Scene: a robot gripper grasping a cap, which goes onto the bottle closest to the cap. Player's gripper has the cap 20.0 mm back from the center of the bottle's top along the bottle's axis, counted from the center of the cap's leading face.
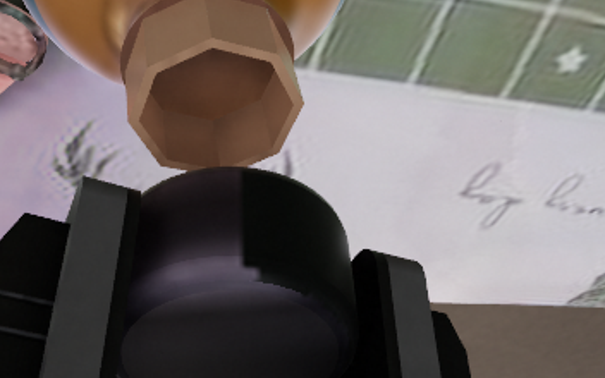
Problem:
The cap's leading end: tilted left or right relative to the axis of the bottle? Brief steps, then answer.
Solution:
Leading end at (230, 242)
10 mm back along its center line: (230, 304)
If it were straight, that would be at (239, 303)
The difference has a component of 9.2 px left
At about 8.32 px/mm, that's 9.2 / 8.32 = 1.1 mm
Its back end leans asin(1.1 / 10) = 6° that way, so its leading end points right
So: right
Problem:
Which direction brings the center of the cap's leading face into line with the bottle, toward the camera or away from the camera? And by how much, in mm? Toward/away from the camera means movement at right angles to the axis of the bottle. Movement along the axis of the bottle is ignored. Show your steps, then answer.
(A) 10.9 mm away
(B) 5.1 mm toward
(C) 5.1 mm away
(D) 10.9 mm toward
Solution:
Leading end at (230, 242), bottle at (216, 113)
Gap along the axis ≈ 20.0 mm
Pushed straight on, it lands at (214, 141)
Its miss has a component of 27.4 px away from the camera
Scale that way ≈ 5.41 px/mm
Offset = 27.4 / 5.41 = 5.1 mm
So: B
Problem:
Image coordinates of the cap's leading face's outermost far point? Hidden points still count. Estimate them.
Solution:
(241, 312)
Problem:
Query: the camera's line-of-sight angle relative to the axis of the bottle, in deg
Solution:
39
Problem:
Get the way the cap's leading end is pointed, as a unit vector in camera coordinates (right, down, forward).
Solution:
[-0.03, -0.72, 0.69]
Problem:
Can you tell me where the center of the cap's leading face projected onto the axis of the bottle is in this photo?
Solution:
(232, 214)
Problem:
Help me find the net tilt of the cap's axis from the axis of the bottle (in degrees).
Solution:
6
